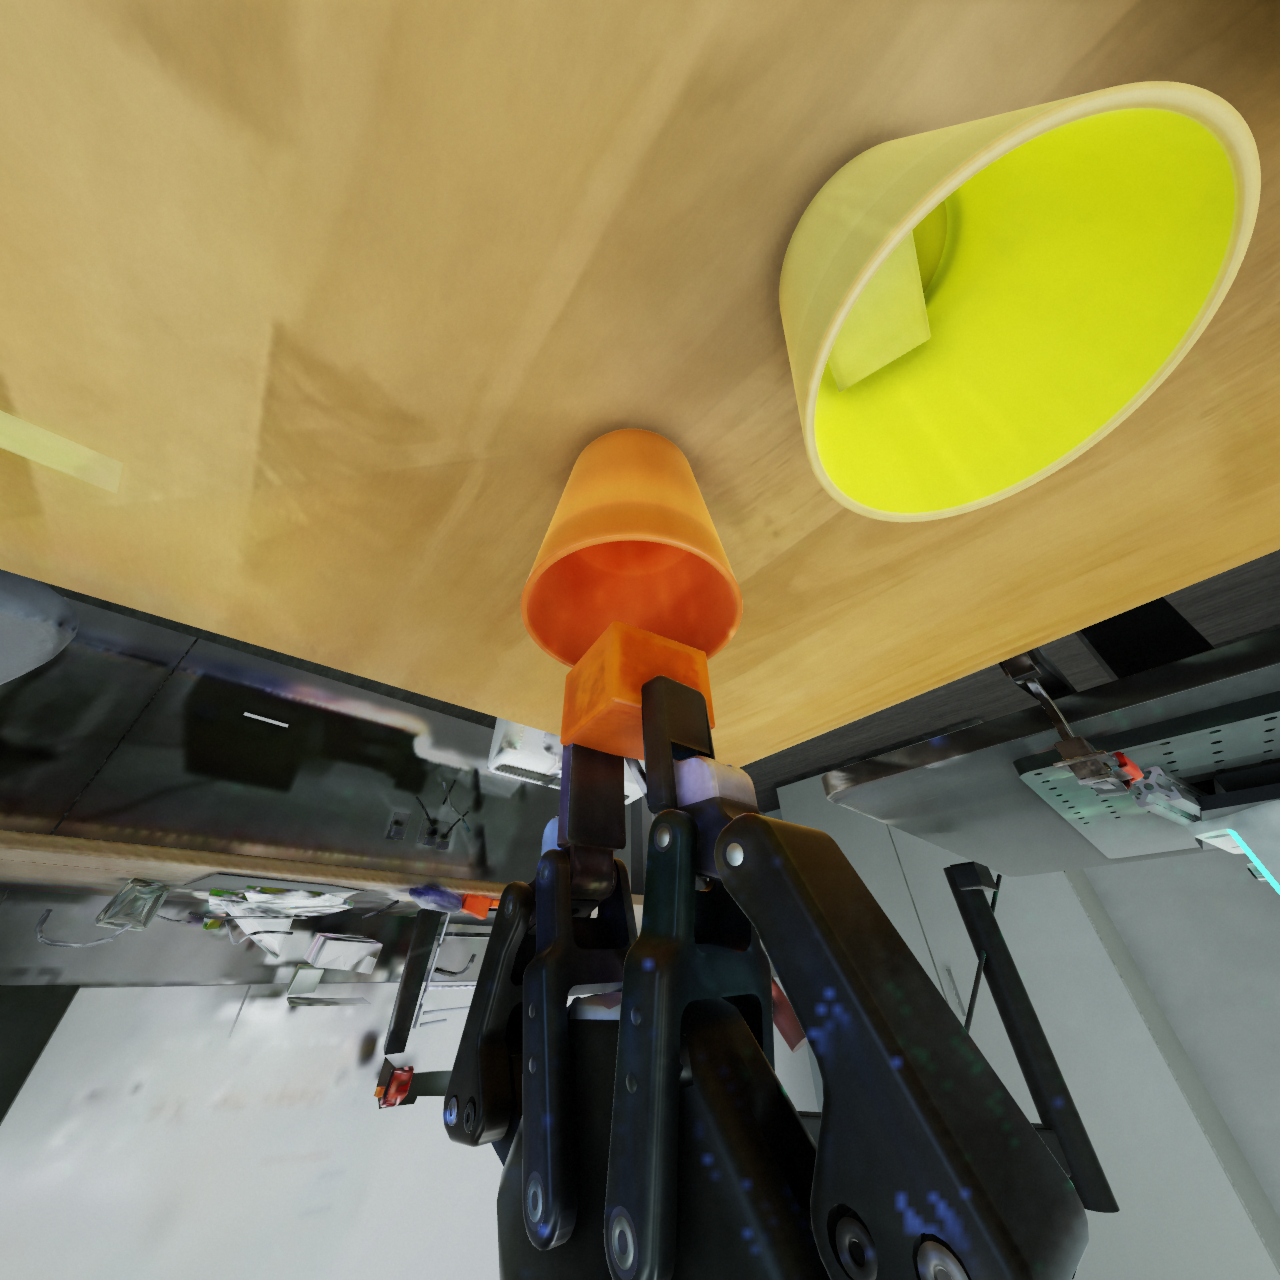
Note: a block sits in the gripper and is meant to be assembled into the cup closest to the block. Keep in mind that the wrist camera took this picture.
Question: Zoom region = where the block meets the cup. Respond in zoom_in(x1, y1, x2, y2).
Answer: zoom_in(460, 470, 830, 840)
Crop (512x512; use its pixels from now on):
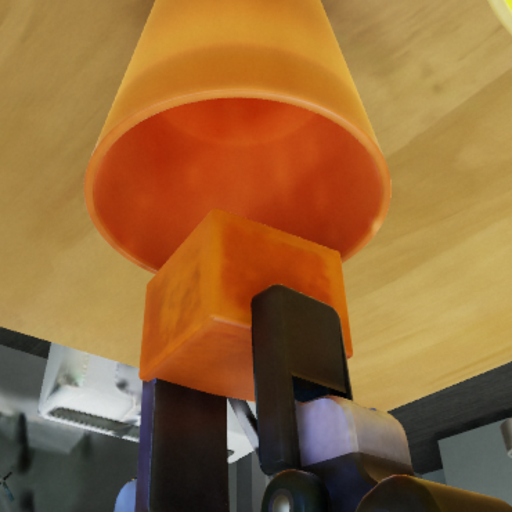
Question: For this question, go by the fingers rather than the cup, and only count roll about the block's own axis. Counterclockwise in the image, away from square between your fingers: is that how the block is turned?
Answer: Yes
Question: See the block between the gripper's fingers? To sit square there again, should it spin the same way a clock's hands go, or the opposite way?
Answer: It should spin the same way as a clock's hands, by 10°.
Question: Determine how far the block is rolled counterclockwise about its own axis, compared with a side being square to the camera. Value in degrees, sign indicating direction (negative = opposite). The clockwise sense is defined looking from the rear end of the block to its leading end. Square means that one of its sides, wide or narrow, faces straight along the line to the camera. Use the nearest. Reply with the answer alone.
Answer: -33
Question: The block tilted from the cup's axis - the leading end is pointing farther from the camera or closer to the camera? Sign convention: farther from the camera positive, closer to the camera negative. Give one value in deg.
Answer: -1
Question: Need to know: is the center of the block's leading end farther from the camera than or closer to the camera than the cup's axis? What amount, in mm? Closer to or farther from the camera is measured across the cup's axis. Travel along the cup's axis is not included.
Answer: 8 mm farther
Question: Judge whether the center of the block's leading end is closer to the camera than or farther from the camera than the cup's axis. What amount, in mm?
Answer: 8 mm farther
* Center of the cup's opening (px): (238, 209)
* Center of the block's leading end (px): (240, 267)
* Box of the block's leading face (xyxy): [143, 204, 342, 316]
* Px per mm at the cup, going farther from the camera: 2.5
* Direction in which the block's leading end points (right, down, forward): [-0.04, -0.80, 0.60]
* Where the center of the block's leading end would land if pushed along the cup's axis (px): (239, 229)
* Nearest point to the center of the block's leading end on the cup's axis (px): (238, 248)
